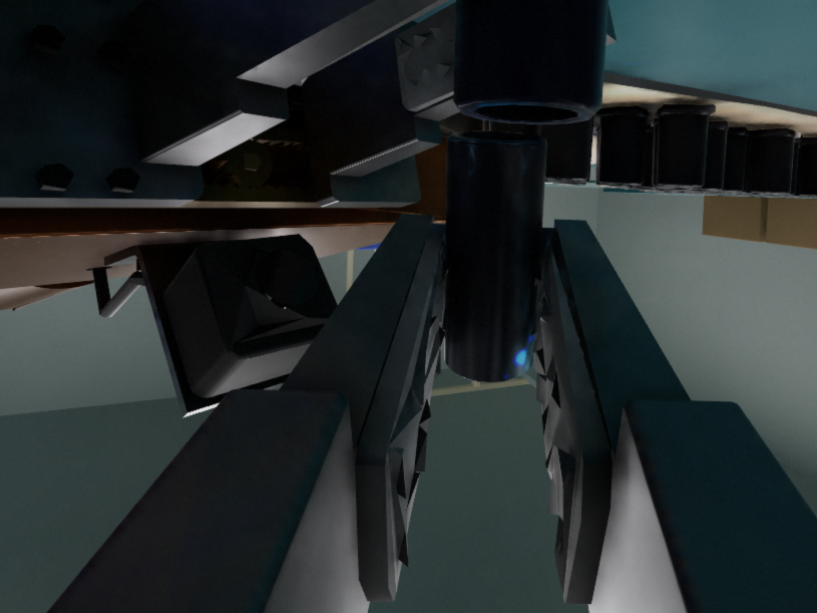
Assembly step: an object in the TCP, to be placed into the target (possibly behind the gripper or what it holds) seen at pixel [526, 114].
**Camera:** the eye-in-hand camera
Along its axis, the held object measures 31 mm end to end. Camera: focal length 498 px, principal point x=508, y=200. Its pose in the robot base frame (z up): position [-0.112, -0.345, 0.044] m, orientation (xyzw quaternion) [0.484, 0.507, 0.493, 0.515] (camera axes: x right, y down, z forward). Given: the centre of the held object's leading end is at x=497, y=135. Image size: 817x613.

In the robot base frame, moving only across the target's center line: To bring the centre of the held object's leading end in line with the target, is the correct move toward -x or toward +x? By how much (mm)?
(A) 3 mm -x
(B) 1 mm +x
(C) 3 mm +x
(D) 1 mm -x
C

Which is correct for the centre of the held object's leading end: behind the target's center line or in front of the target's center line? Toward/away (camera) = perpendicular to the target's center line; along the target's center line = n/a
in front

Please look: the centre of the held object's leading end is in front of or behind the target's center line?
in front

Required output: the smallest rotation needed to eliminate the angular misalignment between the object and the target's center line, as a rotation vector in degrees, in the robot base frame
[0, -12, 0]

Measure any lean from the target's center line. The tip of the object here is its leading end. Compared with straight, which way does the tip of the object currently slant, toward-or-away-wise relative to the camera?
Toward the camera

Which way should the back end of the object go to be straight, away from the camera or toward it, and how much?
Toward the camera, 12 degrees.

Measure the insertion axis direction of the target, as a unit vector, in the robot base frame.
[0.00, 0.00, -1.00]

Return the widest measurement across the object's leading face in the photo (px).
101 px

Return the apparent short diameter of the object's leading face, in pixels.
11 px

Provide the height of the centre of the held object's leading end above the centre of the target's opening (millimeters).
3 mm

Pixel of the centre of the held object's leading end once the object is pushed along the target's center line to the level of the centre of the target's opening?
x=498, y=109
